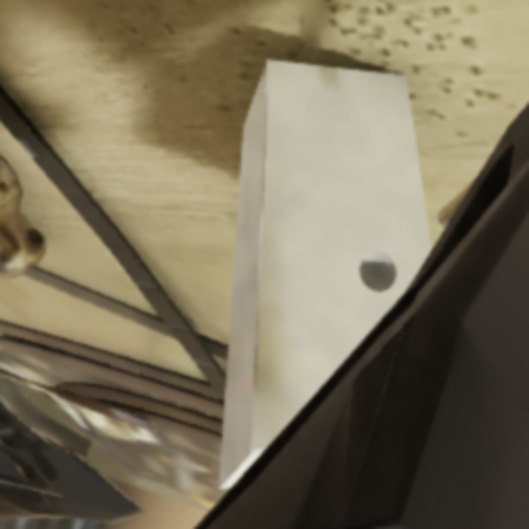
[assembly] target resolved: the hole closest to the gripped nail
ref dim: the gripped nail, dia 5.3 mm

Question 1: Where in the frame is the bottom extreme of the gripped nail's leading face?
x=447, y=233
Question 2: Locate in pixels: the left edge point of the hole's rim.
x=359, y=268
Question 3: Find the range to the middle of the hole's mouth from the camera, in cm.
16.1 cm
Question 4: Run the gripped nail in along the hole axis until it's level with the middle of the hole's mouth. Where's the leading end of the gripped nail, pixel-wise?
x=394, y=279
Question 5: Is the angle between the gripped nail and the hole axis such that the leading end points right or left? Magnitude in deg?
Hard to tell from this view: somewhere between 28 degrees left and 14 degrees right. A closer look or another angle would help.
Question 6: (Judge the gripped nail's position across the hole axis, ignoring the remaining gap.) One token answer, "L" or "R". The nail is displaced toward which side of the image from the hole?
R
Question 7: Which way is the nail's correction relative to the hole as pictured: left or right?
Left
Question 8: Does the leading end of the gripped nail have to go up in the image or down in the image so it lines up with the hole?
Up
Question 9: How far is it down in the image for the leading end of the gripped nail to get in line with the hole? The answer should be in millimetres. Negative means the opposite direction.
-1.3
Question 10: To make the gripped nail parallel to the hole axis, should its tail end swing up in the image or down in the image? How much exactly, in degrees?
Hard to tell from this view: somewhere between 16 degrees up and 27 degrees down. A closer look or another angle would help.
